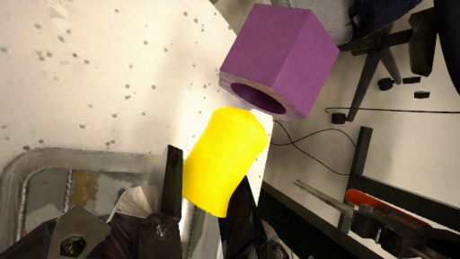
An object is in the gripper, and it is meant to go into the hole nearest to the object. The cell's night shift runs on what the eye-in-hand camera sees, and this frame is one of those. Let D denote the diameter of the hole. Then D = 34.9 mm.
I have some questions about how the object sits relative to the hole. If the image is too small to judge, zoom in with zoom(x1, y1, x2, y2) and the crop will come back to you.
zoom(110, 40, 320, 250)
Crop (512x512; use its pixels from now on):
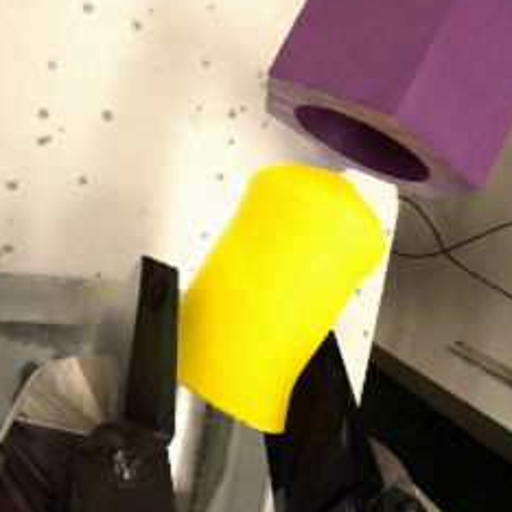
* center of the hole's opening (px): (360, 145)
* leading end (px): (339, 179)
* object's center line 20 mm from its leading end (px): (289, 257)
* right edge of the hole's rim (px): (427, 180)
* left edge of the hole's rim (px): (293, 112)
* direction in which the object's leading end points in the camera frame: [0.53, -0.82, 0.19]
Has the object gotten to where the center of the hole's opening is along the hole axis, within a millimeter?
no
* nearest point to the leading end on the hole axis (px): (338, 186)
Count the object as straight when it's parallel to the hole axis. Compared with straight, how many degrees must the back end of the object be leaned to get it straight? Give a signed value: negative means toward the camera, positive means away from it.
+7°
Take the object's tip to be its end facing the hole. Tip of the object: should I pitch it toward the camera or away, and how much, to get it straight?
Toward, 7°
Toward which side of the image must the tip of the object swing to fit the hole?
Left
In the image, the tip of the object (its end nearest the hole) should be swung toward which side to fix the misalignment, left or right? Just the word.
left
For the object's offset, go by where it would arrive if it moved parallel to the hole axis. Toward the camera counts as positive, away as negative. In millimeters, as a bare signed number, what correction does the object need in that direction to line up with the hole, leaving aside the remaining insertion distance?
-8
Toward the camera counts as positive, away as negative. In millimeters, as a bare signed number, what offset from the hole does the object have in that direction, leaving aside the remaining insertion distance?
8
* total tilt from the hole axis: 9°
